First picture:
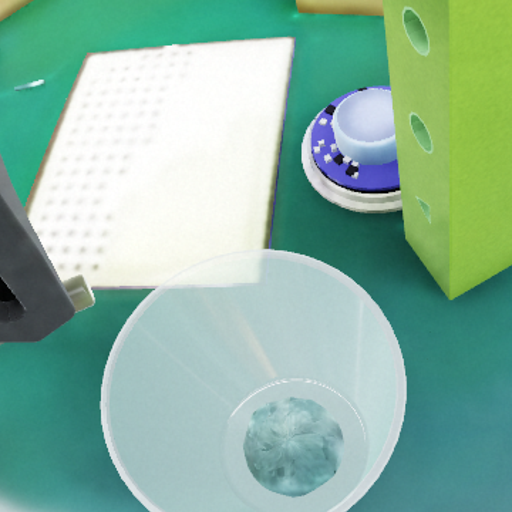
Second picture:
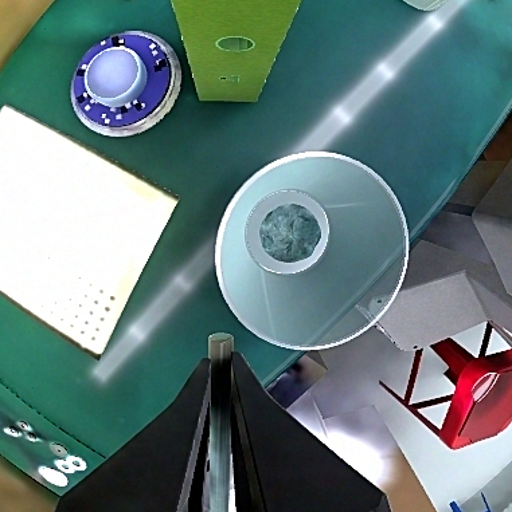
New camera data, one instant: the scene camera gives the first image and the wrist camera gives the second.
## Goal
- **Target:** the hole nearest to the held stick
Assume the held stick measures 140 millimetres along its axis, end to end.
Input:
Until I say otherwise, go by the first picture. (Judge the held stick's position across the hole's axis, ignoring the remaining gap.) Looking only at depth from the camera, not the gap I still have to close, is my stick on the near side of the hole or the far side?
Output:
It's on the far side.
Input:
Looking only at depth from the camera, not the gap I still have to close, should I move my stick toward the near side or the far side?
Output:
Toward the near side.
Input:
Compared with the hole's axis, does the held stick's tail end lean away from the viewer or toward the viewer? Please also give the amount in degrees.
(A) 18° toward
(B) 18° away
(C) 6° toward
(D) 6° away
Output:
C
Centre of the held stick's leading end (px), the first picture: (89, 288)
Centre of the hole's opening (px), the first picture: (420, 133)
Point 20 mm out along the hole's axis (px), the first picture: (354, 165)
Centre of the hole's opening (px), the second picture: (235, 44)
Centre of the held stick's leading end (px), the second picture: (221, 335)
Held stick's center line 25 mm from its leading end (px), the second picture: (220, 399)
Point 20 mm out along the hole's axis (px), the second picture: (234, 102)
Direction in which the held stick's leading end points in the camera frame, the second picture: [0.01, -0.99, -0.14]
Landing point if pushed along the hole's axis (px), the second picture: (227, 43)
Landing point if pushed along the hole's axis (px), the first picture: (416, 127)
